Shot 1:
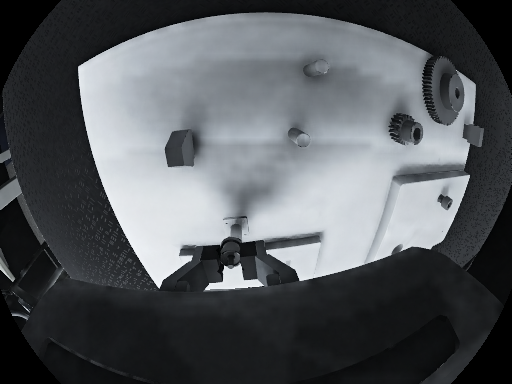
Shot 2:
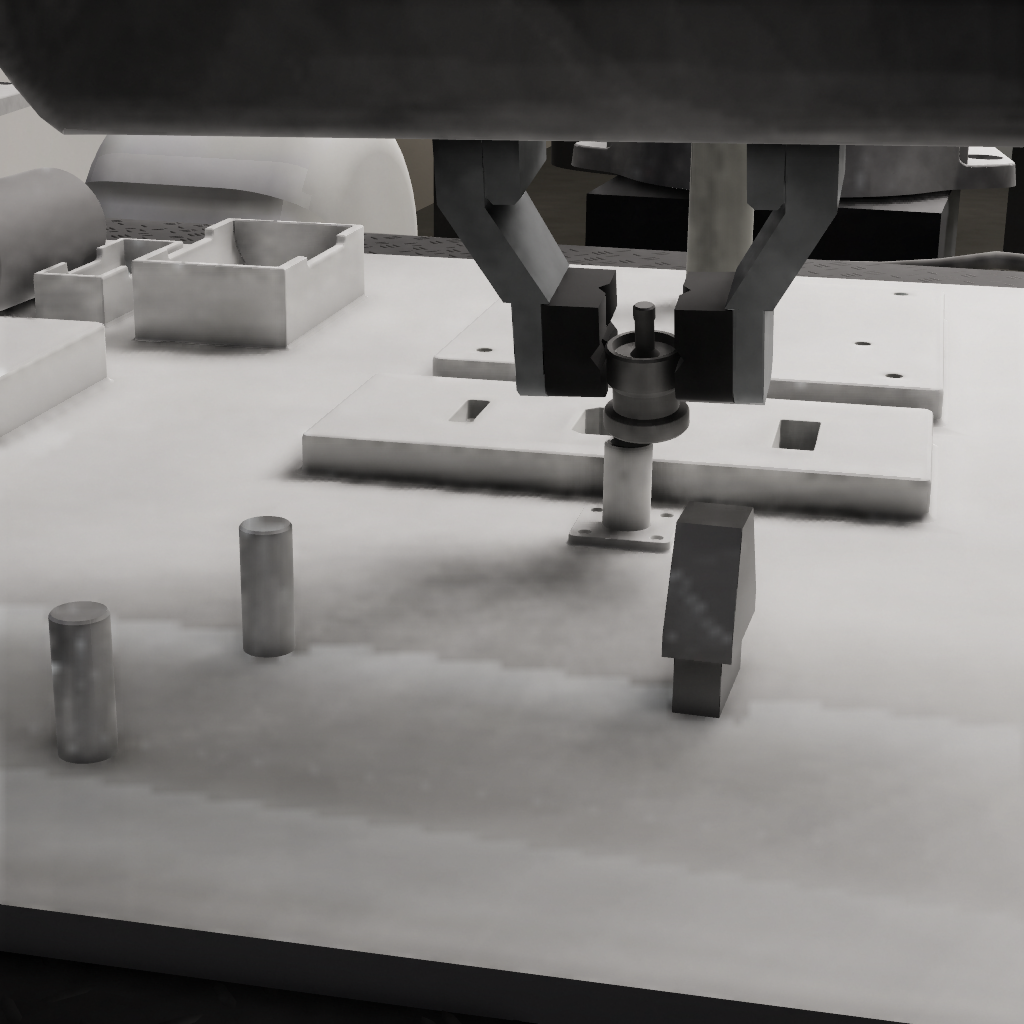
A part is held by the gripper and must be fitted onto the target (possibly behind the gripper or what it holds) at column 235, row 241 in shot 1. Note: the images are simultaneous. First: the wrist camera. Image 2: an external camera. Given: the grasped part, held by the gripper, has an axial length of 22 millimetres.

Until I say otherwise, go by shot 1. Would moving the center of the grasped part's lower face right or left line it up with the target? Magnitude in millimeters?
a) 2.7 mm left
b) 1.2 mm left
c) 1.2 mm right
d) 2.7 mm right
d
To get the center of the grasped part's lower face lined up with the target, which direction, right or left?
right
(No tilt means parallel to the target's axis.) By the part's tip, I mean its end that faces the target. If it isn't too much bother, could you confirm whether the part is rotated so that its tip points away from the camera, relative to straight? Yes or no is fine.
Yes
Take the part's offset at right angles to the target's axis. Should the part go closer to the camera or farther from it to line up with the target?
Closer
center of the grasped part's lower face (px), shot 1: [231, 245]
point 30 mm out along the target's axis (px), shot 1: [235, 278]
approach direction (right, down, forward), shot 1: [-0.07, -0.47, 0.88]
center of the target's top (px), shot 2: [628, 441]
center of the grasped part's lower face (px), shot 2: [646, 425]
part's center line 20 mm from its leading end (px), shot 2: [644, 316]
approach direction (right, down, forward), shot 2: [-0.01, 0.95, 0.31]
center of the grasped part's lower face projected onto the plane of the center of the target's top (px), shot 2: [645, 442]
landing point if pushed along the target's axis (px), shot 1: [231, 242]
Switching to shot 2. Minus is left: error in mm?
2.9 mm
